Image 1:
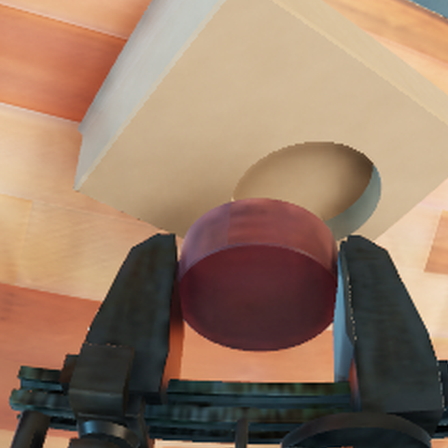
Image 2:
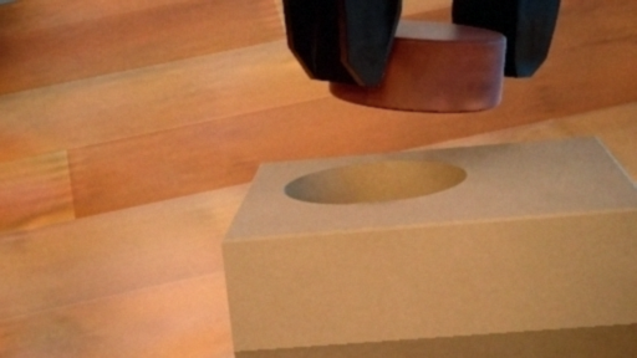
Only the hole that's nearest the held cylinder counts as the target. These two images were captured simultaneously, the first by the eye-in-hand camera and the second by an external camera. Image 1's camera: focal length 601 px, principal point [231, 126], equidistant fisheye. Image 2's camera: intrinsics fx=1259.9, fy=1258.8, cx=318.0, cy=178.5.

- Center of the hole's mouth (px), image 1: [307, 201]
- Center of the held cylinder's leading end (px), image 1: [259, 256]
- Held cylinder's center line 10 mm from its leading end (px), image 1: [258, 284]
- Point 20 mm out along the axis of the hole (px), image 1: [320, 255]
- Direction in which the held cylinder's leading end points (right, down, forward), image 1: [0.05, -0.53, 0.84]
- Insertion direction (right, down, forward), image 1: [-0.07, -0.61, 0.79]
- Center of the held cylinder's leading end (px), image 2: [414, 98]
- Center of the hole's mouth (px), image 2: [375, 181]
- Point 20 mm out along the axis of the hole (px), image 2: [367, 96]
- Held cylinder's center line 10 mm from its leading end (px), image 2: [417, 56]
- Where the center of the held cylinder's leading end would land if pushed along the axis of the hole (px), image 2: [419, 167]
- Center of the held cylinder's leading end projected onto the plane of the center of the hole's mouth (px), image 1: [253, 210]

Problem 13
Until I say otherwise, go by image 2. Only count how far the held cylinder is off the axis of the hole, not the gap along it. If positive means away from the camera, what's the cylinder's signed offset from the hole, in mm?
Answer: +11 mm

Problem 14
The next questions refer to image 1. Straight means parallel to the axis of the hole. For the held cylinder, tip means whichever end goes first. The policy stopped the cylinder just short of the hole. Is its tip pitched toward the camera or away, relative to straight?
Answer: Its tip is pitched away from the camera.

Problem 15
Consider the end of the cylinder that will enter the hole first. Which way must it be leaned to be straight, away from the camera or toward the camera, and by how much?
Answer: Toward the camera, 7°
